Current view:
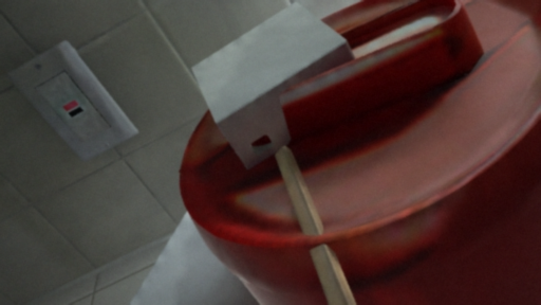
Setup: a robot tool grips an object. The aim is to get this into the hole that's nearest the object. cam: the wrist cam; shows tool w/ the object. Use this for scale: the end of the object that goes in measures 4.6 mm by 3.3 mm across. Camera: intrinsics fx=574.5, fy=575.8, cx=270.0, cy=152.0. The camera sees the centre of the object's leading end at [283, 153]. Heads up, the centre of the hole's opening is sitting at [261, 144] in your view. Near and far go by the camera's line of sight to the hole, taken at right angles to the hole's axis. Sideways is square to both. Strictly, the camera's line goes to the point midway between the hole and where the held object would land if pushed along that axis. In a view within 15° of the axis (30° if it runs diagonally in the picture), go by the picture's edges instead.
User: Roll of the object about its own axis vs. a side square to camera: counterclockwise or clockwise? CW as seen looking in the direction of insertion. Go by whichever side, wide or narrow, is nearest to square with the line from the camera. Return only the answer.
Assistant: Counterclockwise
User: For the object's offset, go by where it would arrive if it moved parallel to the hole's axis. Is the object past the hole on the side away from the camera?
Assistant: Yes
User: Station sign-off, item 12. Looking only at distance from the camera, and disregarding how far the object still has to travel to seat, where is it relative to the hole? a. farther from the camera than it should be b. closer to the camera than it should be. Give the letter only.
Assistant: a
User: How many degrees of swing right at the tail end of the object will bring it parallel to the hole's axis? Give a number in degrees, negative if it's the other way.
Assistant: 5.3
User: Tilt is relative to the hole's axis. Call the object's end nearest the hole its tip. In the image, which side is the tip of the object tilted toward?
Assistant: Right
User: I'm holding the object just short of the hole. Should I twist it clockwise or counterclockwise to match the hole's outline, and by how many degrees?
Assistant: Clockwise, 16.9 degrees.
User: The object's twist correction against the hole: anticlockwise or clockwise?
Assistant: The twist correction is clockwise.
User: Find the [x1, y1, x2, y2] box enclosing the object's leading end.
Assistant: [273, 144, 292, 161]
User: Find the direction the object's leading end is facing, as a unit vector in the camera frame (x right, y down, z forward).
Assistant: [-0.18, -0.49, 0.85]
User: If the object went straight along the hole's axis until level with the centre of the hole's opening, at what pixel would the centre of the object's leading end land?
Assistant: [280, 148]
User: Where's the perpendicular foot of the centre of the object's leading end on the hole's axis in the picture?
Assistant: [264, 149]
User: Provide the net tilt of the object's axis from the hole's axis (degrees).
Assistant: 5.3 degrees
